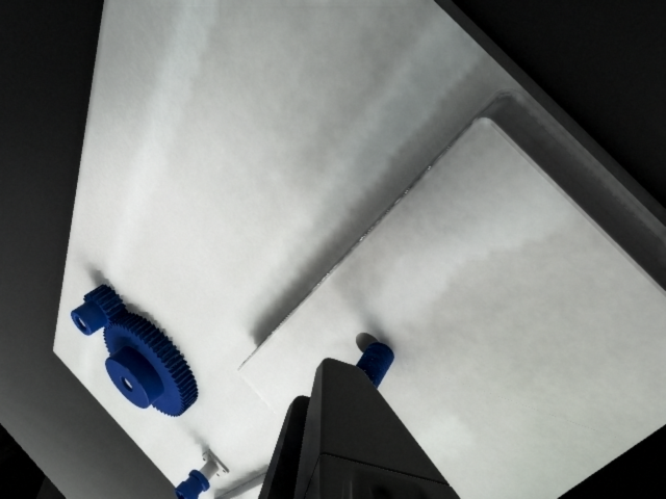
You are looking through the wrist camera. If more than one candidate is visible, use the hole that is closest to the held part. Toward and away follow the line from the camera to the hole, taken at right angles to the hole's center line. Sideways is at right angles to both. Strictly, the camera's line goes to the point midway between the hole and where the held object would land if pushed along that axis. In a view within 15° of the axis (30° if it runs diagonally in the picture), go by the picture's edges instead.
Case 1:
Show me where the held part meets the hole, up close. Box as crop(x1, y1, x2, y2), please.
crop(320, 290, 430, 400)
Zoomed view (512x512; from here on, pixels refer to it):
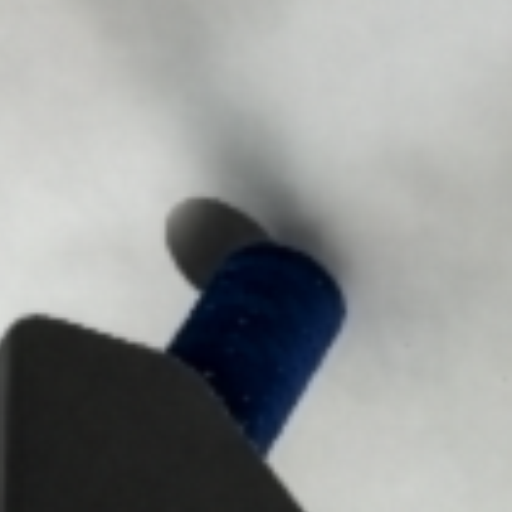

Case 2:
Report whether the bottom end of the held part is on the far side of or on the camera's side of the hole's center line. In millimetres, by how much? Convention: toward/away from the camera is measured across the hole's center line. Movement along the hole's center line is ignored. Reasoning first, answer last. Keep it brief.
Leading end at [282, 294], hole at [225, 258]
Gap along the axis ≈ 1.2 mm
Pushed straight in, it lands at [292, 282]
Its miss has a component of 25.1 px towards the camera
Scale that way ≈ 9.89 px/mm
Offset = 25.1 / 9.89 = 2.5 mm
=> 2.5 mm to the camera's side

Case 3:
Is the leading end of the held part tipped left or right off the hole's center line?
left

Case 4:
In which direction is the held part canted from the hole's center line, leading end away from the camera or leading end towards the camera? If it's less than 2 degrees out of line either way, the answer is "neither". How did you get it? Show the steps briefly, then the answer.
If it were straight, the held part would be seen about 53° from end-on
It's seen about 42° from end-on
Its back end leans 53 - 42 = 11° towards the camera, so its leading end points away from the camera
=> away

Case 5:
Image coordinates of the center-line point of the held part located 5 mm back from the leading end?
[252, 342]

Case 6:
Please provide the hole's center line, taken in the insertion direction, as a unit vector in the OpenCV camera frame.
[0.57, -0.48, 0.67]
